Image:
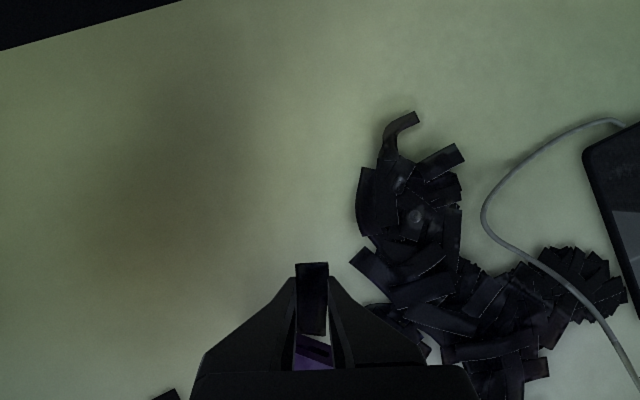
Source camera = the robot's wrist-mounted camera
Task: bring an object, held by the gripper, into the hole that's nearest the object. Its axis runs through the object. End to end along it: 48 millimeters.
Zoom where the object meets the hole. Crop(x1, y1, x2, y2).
crop(260, 230, 410, 380)
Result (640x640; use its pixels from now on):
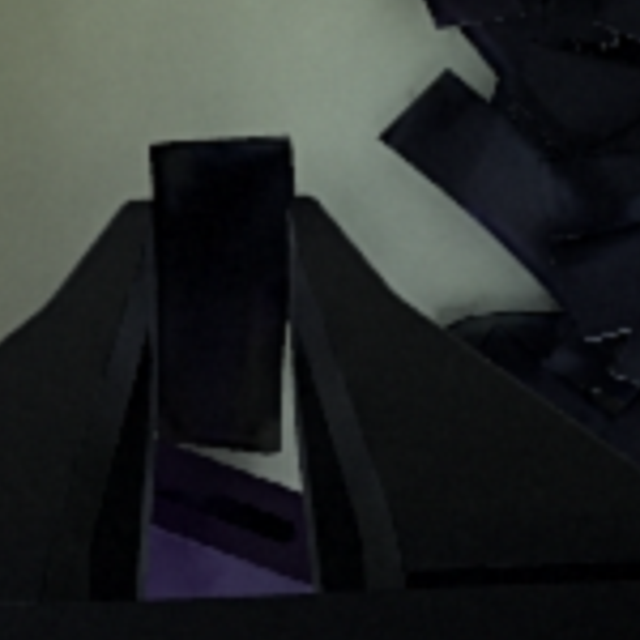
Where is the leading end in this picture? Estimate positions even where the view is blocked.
(218, 447)
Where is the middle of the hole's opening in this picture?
(225, 508)
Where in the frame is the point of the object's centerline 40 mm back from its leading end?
(230, 196)
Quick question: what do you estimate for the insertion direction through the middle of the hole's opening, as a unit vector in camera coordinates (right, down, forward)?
[-0.29, 0.88, 0.38]
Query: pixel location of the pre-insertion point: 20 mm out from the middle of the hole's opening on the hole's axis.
(275, 384)
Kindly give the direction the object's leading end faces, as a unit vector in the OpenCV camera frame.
[-0.04, 0.88, 0.48]
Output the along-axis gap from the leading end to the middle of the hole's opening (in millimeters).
2.9 mm
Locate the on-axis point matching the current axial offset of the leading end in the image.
(232, 491)
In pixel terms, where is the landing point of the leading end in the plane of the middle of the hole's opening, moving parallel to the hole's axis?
(212, 464)
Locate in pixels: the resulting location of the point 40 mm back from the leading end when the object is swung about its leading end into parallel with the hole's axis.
(317, 189)
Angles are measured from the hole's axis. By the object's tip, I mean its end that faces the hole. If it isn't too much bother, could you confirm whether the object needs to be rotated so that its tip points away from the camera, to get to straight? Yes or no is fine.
No
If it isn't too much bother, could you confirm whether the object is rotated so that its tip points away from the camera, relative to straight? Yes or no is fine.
Yes
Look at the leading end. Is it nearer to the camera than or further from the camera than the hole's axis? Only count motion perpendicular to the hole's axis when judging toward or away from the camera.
Further
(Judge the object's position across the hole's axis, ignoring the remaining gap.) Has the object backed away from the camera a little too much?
Yes
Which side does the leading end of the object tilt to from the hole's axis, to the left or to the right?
Right
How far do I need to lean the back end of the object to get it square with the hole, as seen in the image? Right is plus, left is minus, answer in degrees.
12°
